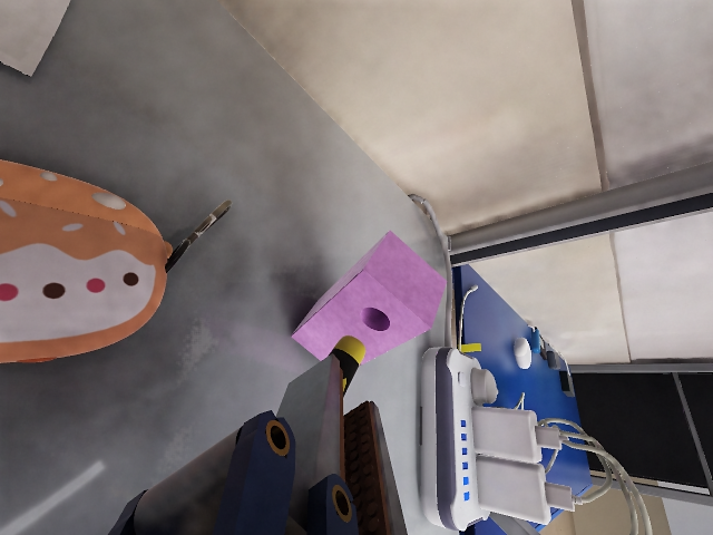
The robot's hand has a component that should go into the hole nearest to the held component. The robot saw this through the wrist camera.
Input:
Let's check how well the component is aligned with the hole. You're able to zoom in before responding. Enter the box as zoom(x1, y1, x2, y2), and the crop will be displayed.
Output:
zoom(310, 270, 430, 390)
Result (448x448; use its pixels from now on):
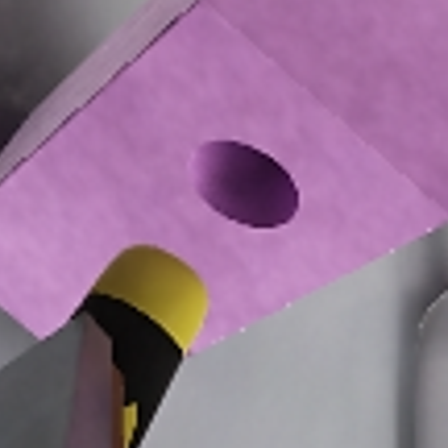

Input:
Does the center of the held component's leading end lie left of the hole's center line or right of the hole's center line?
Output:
left

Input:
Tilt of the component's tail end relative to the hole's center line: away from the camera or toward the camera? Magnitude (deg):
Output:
away, 14°

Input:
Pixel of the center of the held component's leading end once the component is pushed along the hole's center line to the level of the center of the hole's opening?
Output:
[218, 183]

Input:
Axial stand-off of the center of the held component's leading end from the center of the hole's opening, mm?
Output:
14.2 mm

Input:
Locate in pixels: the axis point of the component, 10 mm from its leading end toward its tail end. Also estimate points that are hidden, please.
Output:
[130, 332]

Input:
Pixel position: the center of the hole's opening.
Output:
[242, 185]

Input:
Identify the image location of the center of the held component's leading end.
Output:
[173, 263]

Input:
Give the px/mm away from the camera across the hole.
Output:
4.9

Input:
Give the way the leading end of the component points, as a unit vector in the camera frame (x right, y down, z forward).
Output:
[0.50, -0.69, 0.52]

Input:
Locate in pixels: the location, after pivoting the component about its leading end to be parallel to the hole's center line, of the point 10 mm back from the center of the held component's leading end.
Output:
[138, 327]

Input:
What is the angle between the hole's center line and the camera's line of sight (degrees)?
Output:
51°
